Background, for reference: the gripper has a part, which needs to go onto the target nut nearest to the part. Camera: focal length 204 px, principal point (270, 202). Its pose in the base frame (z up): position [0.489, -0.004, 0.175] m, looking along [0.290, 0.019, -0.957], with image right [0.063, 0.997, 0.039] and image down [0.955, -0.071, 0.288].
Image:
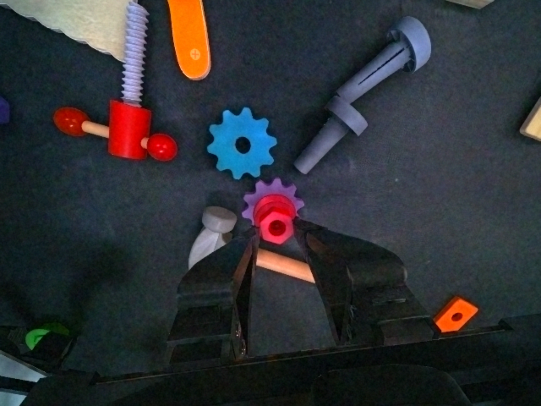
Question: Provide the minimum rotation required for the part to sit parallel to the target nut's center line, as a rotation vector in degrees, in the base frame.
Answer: [0, 0, 0]
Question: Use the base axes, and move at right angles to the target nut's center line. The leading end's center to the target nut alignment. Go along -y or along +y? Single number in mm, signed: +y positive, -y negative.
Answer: -1
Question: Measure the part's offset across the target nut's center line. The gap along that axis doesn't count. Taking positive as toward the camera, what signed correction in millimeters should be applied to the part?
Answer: +5 mm
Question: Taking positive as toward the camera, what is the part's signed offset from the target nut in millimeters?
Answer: -5 mm
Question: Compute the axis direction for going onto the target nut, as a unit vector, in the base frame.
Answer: [0.00, 0.00, -1.00]
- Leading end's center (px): (275, 221)
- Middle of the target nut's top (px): (274, 215)
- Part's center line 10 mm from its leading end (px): (276, 226)
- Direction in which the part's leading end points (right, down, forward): [-0.04, -0.29, 0.96]
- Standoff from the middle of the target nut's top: 0 mm
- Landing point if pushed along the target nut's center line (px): (275, 221)
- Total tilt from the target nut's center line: 0°
